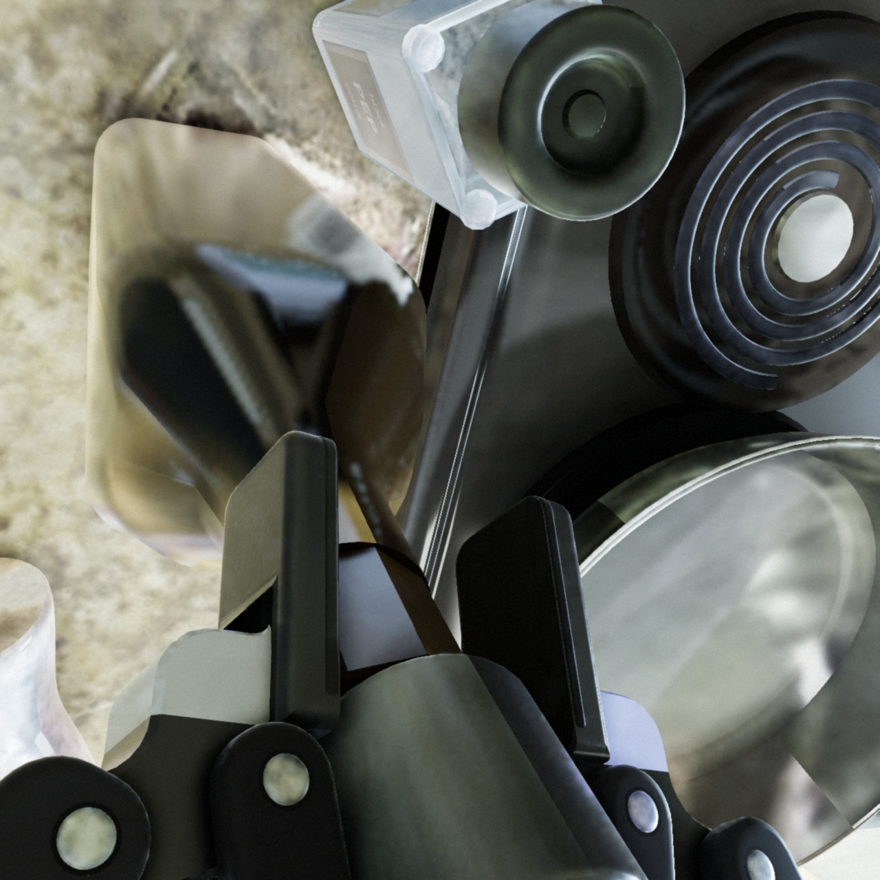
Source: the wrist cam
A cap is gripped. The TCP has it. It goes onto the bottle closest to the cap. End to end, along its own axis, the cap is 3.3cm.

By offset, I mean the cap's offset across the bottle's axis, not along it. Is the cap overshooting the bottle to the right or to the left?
right

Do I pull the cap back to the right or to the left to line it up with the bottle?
left

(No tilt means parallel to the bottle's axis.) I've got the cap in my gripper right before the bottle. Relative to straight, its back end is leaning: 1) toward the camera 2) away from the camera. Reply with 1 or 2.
2

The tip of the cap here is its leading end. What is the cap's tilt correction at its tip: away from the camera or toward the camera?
The tip needs 3° away from the camera.

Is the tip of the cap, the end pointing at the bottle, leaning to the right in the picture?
No

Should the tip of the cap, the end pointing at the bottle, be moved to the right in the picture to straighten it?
Yes
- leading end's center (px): (414, 747)
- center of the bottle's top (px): (390, 737)
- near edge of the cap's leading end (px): (381, 662)
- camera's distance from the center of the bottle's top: 12.4 cm
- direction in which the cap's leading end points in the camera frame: [-0.35, -0.45, 0.82]
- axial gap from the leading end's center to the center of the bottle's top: 3 mm
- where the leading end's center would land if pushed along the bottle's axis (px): (407, 730)
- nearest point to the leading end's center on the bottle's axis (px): (397, 755)
